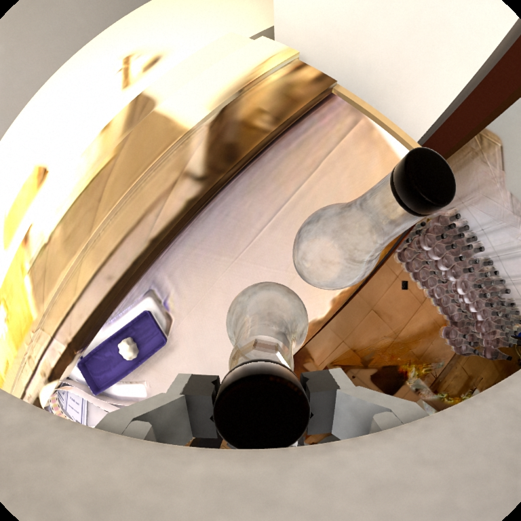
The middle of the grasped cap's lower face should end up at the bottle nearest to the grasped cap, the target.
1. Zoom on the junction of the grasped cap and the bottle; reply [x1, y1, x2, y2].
[190, 340, 330, 480]
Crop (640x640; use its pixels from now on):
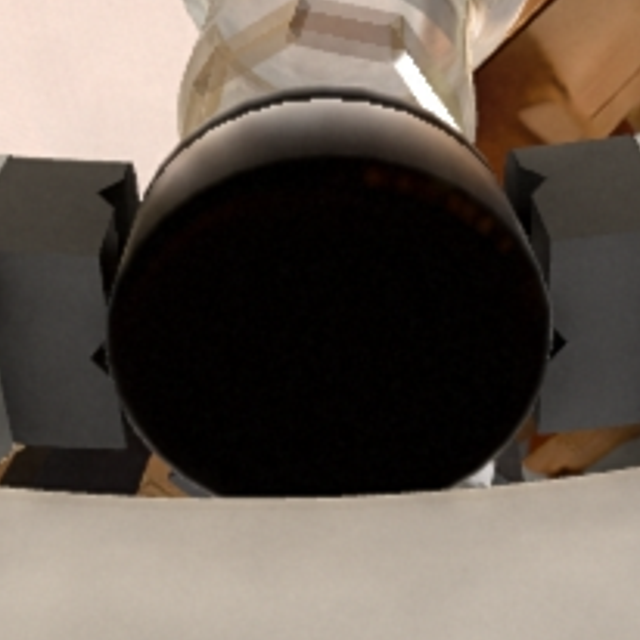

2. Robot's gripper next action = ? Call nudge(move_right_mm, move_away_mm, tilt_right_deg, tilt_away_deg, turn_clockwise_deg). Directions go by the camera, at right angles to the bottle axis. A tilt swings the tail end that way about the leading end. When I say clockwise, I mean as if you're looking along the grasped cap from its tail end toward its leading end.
nudge(-1.6, -6.0, -5, 0, 0)

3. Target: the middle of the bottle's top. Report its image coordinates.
(317, 167)

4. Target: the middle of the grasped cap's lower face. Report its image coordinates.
(324, 255)

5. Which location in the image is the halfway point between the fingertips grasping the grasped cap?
(322, 224)

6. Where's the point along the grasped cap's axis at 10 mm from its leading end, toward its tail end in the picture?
(327, 313)

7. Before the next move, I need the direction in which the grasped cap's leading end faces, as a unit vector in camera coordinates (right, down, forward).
[-0.02, 0.11, 0.99]

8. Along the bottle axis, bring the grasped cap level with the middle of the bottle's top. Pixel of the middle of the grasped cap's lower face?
(327, 234)

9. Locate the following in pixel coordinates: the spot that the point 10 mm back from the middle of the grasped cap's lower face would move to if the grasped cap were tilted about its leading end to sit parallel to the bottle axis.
(316, 311)

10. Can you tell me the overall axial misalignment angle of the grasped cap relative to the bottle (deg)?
4.5
